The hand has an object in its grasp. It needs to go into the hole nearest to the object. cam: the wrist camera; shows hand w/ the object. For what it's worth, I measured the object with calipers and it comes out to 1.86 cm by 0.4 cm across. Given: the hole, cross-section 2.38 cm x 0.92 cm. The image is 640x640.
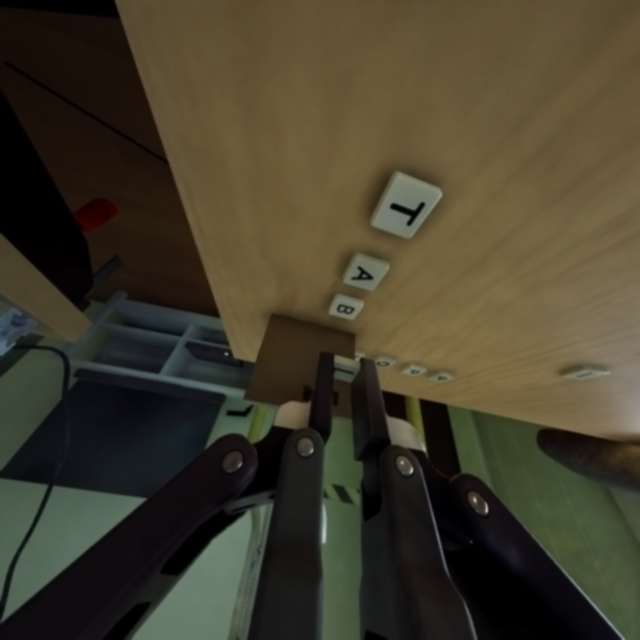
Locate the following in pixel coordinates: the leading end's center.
(338, 376)
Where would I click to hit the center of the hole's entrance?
(321, 395)
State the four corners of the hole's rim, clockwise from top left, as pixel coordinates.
(304, 384), (338, 391), (337, 406), (302, 399)
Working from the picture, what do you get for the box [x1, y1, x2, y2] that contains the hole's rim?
[302, 384, 338, 406]
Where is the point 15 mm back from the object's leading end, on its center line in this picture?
(345, 364)
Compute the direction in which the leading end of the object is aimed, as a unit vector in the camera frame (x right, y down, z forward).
[-0.13, 0.61, 0.78]
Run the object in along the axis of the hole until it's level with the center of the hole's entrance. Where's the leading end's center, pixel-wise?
(325, 386)
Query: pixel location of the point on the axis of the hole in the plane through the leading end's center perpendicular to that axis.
(334, 386)
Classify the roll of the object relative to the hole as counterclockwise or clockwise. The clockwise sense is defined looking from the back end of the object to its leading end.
clockwise
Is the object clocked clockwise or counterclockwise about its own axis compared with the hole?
clockwise
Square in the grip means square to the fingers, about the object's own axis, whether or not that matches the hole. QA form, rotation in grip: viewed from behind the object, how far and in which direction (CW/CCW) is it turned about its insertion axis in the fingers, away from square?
5° CW
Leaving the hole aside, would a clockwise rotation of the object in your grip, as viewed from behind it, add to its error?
Yes
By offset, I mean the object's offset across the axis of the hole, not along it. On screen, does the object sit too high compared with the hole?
Yes
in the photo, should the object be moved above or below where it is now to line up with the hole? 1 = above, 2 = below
2
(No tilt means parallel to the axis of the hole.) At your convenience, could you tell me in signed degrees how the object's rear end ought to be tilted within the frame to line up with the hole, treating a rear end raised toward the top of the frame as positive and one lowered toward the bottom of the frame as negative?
-6°
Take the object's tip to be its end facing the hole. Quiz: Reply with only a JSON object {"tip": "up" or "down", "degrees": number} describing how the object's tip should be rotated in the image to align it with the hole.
{"tip": "up", "degrees": 6}
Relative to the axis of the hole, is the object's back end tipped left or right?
left
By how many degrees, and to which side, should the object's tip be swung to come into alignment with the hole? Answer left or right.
7 degrees, left
